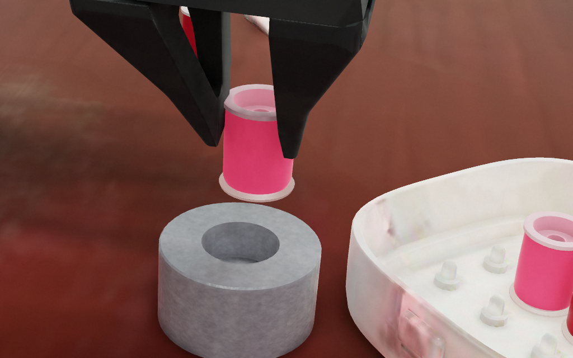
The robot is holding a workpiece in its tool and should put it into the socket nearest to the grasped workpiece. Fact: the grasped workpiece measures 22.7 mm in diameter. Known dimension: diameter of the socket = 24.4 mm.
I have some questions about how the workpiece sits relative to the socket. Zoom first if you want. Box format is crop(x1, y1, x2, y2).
crop(100, 40, 410, 350)
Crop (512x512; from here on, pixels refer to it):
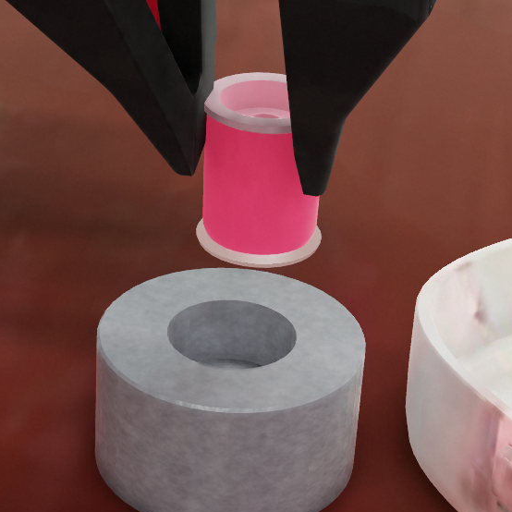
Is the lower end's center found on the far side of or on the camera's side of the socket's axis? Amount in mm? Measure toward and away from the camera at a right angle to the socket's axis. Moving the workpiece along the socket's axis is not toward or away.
Camera's side, 1.1 mm
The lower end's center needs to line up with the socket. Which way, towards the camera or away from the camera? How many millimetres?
Away, 1.1 mm
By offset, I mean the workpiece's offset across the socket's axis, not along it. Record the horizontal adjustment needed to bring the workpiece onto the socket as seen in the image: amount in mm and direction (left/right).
3.8 mm left
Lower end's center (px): x=258, y=237
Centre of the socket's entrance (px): x=232, y=333
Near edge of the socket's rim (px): x=229, y=369
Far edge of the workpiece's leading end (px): x=260, y=208
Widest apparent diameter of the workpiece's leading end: 125 px
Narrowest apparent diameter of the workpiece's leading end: 60 px
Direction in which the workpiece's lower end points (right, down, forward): [-0.07, 0.88, 0.47]
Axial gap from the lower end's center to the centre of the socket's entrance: 21.5 mm
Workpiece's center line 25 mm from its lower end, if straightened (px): x=267, y=112
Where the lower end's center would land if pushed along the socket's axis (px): x=251, y=337
